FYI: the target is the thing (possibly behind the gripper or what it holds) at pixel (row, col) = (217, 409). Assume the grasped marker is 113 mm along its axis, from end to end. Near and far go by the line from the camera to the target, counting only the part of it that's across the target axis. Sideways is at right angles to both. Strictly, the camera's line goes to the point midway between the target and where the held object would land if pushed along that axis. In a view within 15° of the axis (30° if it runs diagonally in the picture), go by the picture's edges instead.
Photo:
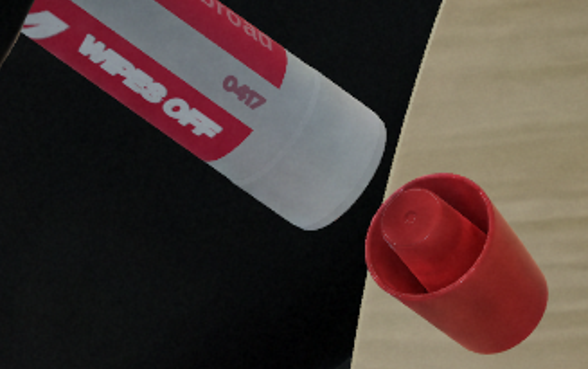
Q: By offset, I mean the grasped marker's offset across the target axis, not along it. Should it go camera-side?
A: Yes.
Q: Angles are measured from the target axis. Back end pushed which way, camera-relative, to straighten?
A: Toward the camera.
